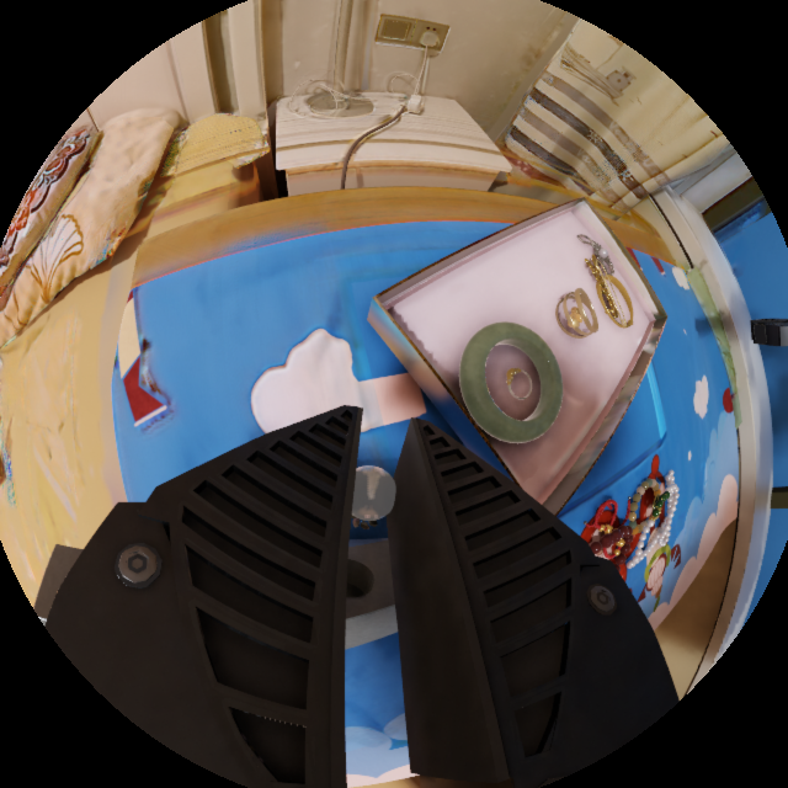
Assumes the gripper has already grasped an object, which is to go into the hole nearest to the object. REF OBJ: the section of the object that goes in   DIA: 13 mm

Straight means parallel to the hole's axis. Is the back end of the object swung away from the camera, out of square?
No

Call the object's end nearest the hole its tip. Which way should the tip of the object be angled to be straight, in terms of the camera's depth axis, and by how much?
Toward the camera, 20°
